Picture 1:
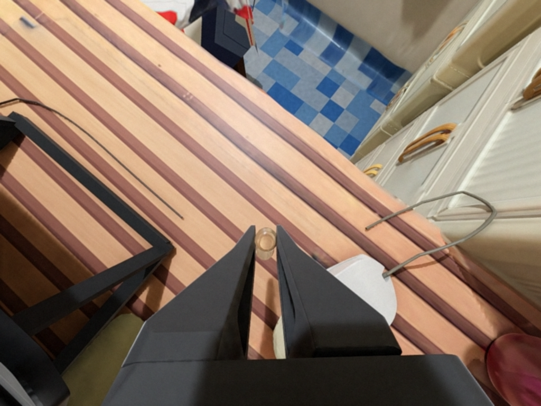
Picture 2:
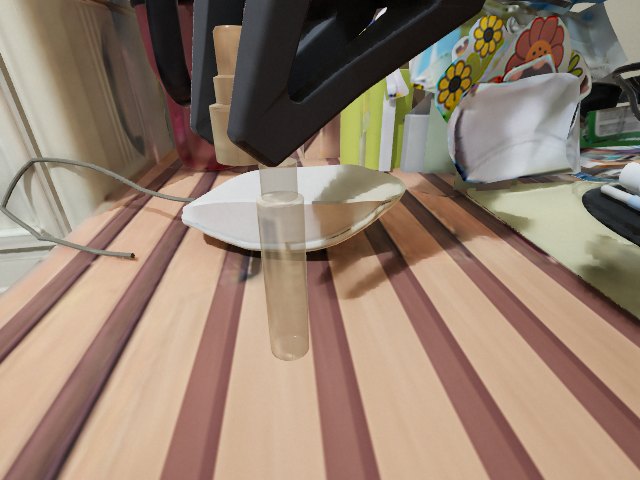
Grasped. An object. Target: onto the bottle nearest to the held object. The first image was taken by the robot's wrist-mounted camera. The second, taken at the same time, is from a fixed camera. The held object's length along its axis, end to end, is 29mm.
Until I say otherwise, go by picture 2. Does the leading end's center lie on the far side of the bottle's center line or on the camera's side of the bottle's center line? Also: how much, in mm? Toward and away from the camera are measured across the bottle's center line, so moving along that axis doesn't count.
Camera's side, 5.0 mm
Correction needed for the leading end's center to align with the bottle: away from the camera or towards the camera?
Away
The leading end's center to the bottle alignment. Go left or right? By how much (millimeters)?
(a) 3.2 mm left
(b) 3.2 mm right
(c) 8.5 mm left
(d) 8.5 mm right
d
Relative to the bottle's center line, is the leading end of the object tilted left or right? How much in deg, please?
0°
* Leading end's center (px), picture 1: (266, 237)
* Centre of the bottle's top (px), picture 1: (264, 252)
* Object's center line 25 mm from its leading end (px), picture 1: (266, 242)
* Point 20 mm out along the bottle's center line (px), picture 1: (264, 257)
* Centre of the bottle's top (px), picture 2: (277, 161)
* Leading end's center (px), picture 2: (244, 159)
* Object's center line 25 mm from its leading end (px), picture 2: (233, 47)
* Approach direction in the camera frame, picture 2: [0.01, 0.89, 0.46]
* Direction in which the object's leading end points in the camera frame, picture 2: [0.01, 0.90, 0.44]
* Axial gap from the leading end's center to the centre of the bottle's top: 2.3 mm
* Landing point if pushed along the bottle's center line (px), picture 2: (245, 168)
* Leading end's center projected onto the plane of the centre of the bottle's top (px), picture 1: (266, 237)
